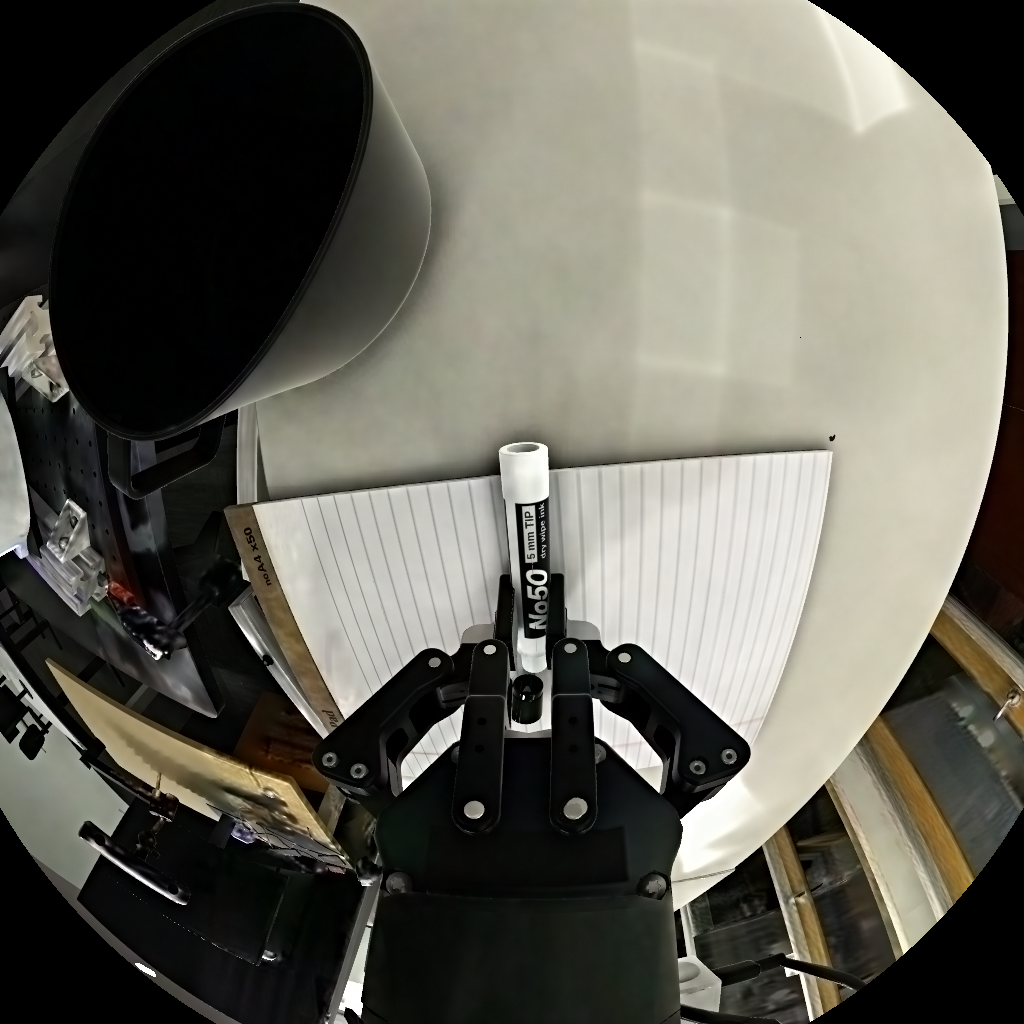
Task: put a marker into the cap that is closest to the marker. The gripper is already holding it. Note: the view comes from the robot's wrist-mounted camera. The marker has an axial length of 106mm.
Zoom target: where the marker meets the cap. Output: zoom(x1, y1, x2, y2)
zoom(460, 590, 590, 720)
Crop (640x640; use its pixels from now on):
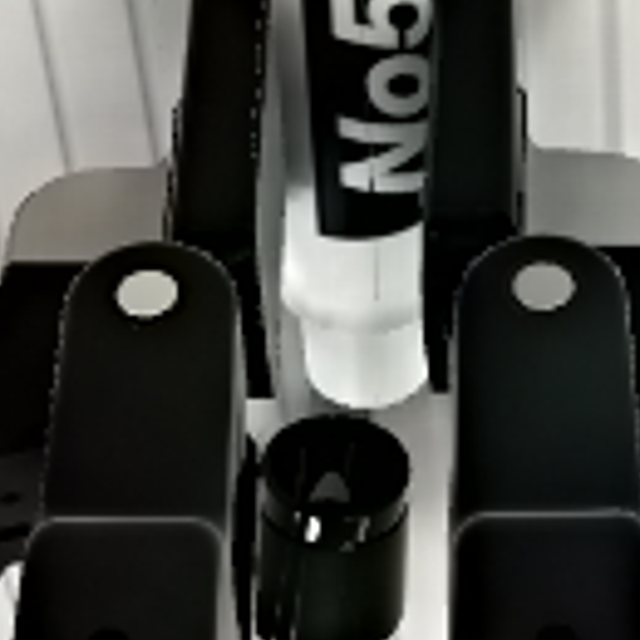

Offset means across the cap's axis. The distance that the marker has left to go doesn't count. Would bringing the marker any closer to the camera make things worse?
No

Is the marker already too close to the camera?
No

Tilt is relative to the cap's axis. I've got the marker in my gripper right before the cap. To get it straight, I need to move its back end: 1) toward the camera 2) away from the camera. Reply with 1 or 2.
2

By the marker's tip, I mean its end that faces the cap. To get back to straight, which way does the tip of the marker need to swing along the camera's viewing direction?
Toward the camera

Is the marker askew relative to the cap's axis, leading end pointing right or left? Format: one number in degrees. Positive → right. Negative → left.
6

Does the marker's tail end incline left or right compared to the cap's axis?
left

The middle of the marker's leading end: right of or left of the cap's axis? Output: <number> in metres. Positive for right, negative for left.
0.0023

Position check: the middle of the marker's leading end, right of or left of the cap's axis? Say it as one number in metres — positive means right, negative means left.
0.0023
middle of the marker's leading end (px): (368, 364)
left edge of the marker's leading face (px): (306, 363)
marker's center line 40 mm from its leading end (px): (352, 43)
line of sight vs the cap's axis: 43°
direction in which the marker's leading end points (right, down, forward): [0.07, 0.91, 0.41]
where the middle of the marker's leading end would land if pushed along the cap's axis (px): (359, 453)
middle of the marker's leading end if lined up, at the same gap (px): (343, 375)
